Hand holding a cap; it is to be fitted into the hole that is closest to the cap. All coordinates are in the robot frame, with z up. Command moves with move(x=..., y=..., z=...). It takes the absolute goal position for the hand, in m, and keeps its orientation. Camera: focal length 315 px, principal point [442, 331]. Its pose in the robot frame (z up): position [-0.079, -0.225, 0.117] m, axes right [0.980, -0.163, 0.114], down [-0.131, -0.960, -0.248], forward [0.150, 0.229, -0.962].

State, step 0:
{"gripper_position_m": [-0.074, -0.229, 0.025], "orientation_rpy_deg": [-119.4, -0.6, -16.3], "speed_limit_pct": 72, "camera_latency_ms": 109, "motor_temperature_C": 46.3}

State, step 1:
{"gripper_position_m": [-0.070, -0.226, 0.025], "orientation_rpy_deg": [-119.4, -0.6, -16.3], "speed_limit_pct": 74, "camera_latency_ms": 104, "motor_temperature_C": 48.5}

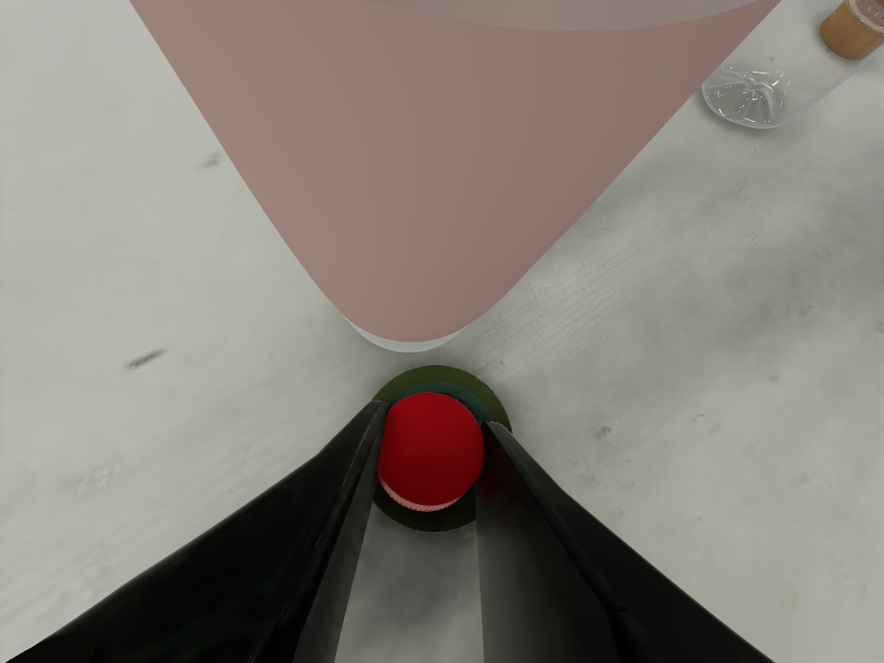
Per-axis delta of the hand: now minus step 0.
[0.004, 0.003, 0.000]
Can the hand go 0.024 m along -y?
move(x=-0.070, y=-0.250, z=0.025)
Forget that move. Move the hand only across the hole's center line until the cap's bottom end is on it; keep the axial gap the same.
move(x=-0.066, y=-0.225, z=0.025)
